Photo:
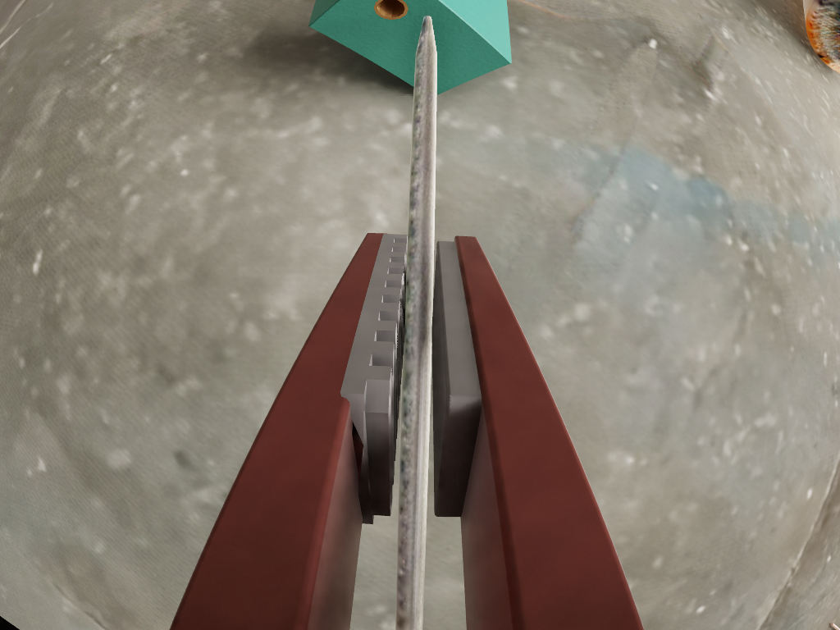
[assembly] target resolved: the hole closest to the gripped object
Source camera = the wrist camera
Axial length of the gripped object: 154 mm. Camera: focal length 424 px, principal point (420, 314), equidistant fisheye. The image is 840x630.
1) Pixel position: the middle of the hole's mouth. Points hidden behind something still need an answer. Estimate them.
(391, 8)
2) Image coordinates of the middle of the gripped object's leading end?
(427, 18)
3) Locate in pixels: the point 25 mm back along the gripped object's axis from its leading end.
(425, 87)
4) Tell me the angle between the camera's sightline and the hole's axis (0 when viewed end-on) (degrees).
43
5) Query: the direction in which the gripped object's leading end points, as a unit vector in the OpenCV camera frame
[0.03, -0.99, 0.14]
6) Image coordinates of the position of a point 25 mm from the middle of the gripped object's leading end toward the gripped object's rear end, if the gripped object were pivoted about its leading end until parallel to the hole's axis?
(422, 89)
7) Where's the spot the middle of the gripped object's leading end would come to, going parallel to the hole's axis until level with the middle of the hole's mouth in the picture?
(428, 4)
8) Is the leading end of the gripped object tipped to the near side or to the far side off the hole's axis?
Far side
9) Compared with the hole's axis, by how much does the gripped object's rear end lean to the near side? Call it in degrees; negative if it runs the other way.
2
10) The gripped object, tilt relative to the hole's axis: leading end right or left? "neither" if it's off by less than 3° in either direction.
neither
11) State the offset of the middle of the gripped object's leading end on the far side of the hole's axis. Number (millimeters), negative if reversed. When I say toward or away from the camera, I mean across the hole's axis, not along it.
-2.9
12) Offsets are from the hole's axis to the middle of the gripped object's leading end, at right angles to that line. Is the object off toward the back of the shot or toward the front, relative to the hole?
Toward the front
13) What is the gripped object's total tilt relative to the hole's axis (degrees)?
2
